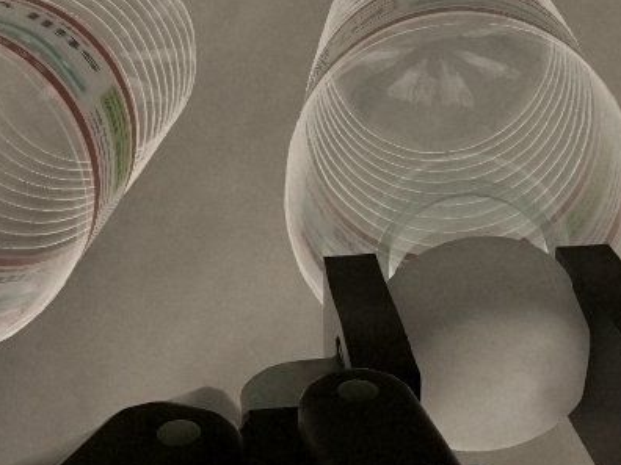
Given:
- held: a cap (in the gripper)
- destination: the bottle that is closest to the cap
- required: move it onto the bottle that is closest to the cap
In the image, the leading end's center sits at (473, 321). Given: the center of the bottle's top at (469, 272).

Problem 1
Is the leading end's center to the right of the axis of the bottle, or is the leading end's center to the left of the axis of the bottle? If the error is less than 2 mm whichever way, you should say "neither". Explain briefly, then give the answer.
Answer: Leading end at (473, 321), bottle at (469, 272)
Gap along the axis ≈ 22.6 mm
Pushed straight on, it lands at (464, 259)
Its miss has a component of 3.2 px left
Scale that way ≈ 6.74 px/mm
Offset = 3.2 / 6.74 = 0.5 mm
Answer: neither

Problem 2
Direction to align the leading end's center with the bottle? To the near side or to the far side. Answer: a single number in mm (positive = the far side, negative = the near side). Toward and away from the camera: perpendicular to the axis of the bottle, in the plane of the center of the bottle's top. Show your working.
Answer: Leading end at (473, 321), bottle at (469, 272)
Gap along the axis ≈ 22.6 mm
Pushed straight on, it lands at (464, 259)
Its miss has a component of 12.9 px to the near side
Scale that way ≈ 6.19 px/mm
Offset = 12.9 / 6.19 = 2.1 mm
Answer: 2.1

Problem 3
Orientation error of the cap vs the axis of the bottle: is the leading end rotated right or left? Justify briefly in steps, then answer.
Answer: Leading end at (473, 321)
10 mm back along its center line: (488, 370)
If it were straight, that would be at (478, 354)
The difference has a component of 8.1 px right
At about 8.07 px/mm, that's 8.1 / 8.07 = 1.0 mm
Its back end leans asin(1.0 / 10) = 6° that way, so its leading end points left
Answer: left

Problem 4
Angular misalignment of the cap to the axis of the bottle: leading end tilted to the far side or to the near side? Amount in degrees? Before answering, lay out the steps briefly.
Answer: Leading end at (473, 321)
10 mm back along its center line: (488, 370)
If it were straight, that would be at (478, 354)
The difference has a component of 19.3 px to the far side
At about 7.22 px/mm, that's 19.3 / 7.22 = 2.7 mm
Its back end leans asin(2.7 / 10) = 16° that way, so its leading end points to the near side
Answer: 16° to the near side

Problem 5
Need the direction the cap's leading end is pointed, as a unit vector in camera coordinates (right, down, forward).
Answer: [-0.06, -0.55, 0.83]

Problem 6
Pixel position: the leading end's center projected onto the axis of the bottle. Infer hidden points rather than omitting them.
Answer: (479, 335)
